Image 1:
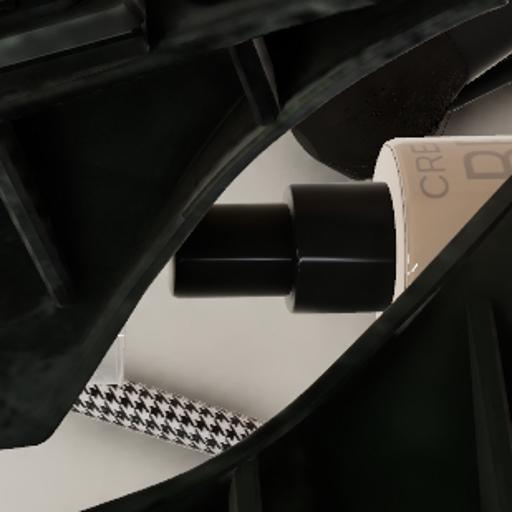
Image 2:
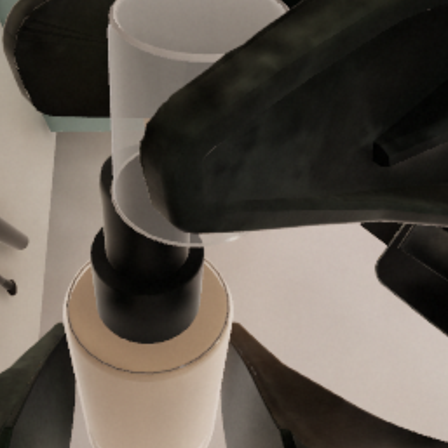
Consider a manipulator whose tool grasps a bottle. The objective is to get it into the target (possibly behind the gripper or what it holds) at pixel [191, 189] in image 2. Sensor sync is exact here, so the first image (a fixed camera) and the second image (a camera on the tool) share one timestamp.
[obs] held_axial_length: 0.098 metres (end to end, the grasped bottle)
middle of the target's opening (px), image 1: (121, 319)
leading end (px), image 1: (168, 252)
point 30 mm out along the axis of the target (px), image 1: (300, 320)
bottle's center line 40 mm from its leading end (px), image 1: (400, 246)
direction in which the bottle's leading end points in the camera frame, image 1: [-1.00, 0.03, -0.05]
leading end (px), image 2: (145, 170)
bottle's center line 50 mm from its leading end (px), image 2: (149, 330)
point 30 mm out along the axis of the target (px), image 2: (184, 314)
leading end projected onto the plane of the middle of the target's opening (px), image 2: (145, 129)
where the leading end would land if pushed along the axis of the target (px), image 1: (118, 251)

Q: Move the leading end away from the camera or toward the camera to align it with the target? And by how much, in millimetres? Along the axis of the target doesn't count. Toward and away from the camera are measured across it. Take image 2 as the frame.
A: toward, 14 mm

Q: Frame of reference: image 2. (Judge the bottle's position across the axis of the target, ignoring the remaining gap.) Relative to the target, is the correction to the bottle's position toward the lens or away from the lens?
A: Toward the lens

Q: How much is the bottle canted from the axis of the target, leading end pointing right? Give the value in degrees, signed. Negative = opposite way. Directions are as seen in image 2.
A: 0

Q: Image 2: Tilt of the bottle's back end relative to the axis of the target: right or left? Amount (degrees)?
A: 0 degrees

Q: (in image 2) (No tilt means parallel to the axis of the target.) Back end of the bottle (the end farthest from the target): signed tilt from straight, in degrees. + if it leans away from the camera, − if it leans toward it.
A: 2°

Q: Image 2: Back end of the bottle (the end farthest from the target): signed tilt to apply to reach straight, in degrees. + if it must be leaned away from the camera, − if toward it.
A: -2°

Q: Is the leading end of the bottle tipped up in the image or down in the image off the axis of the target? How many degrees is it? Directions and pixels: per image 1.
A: down, 2 degrees

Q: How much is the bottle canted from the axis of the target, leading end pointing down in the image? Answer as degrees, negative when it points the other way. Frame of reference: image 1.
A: 2
